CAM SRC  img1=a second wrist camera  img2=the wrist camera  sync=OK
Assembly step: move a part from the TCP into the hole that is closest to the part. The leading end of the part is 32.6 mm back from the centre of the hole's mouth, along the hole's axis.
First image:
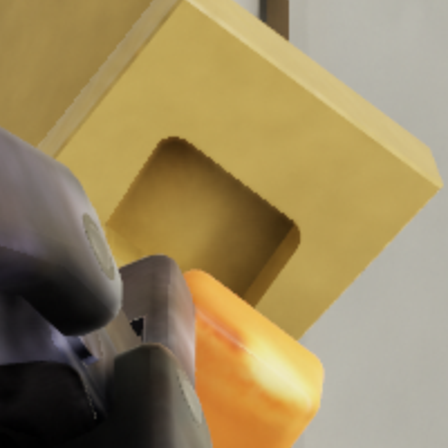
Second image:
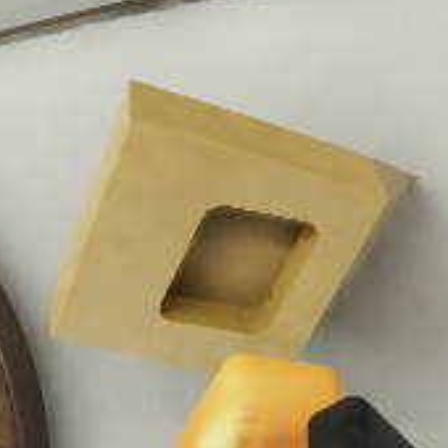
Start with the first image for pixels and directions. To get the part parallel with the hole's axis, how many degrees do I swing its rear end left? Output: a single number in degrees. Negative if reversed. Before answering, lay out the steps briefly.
Leading end at (226, 355)
10 mm back along its center line: (222, 397)
If it were straight, that would be at (229, 399)
The difference has a component of 6.8 px left
At about 8.79 px/mm, that's 6.8 / 8.79 = 0.8 mm
Its rear end leans asin(0.8 / 10) = 5° that way, so its leading end points right
Final answer: -5

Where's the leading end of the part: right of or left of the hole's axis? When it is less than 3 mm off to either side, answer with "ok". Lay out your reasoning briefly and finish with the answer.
Leading end at (226, 355), hole at (201, 235)
Gap along the axis ≈ 32.6 mm
Pushed straight in, it lands at (218, 235)
Its miss has a component of 16.9 px right
Scale that way ≈ 7.26 px/mm
Offset = 16.9 / 7.26 = 2.3 mm
Final answer: ok

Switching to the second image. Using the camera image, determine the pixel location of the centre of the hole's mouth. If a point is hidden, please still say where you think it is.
(237, 273)

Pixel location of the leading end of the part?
(252, 401)

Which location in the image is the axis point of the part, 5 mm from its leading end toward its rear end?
(255, 429)

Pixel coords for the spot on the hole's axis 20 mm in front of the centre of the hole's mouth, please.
(248, 353)

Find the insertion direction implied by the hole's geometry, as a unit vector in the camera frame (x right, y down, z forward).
[-0.01, -0.69, 0.72]

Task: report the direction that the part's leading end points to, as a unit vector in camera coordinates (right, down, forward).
[-0.01, -0.75, 0.67]

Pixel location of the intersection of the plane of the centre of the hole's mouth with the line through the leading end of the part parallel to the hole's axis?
(233, 262)
